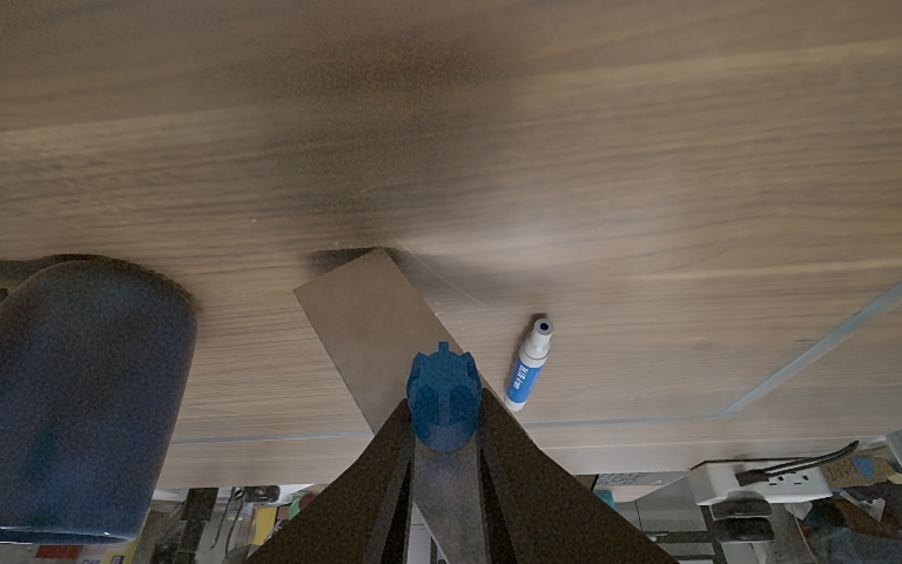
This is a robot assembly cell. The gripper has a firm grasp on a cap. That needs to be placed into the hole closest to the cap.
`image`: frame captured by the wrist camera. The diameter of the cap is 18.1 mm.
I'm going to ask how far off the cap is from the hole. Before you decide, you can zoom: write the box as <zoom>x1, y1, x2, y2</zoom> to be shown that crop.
<zoom>350, 344, 570, 564</zoom>
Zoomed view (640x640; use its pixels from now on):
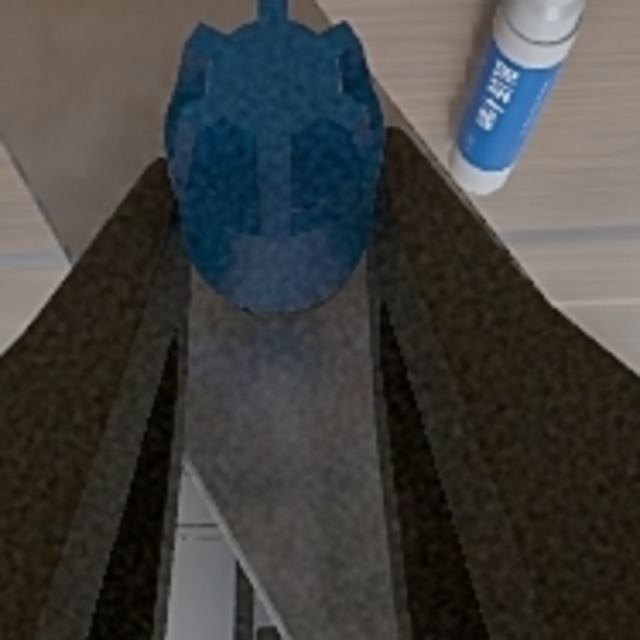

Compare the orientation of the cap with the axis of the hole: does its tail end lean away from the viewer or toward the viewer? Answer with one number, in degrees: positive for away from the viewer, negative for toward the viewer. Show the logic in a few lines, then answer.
If it were straight, the cap would be seen about 17° from end-on
It's seen about 21° from end-on
Its tail end leans 21 - 17 = 4° away from the viewer, so its leading end points toward the viewer
=> 4

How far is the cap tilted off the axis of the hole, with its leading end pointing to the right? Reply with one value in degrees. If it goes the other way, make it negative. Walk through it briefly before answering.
Leading end at [275, 217]
20 mm back along its center line: [274, 123]
If it were straight, that would be at [275, 141]
The difference has a component of 1.6 px to the left
At about 12.27 px/mm, that's 1.6 / 12.27 = 0.1 mm
Its tail end leans asin(0.1 / 20) = 0° that way
=> 0

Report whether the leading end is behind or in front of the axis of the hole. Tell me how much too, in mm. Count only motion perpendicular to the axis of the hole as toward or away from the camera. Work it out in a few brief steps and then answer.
Leading end at [275, 217], hole at [277, 227]
Gap along the axis ≈ 24.4 mm
Pushed straight in, it lands at [275, 284]
Its miss has a component of 56.5 px toward the viewer
Scale that way ≈ 9.09 px/mm
Offset = 56.5 / 9.09 = 6.2 mm
=> 6.2 mm in front

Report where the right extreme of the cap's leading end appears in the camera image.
[369, 216]

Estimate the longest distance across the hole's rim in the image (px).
174

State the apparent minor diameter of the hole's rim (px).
170

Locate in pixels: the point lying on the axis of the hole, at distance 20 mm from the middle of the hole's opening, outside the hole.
[277, 168]

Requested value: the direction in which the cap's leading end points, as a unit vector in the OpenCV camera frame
[-0.01, 0.64, 0.77]

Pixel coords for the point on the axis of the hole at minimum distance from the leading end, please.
[278, 152]

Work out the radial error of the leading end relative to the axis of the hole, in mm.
6.2
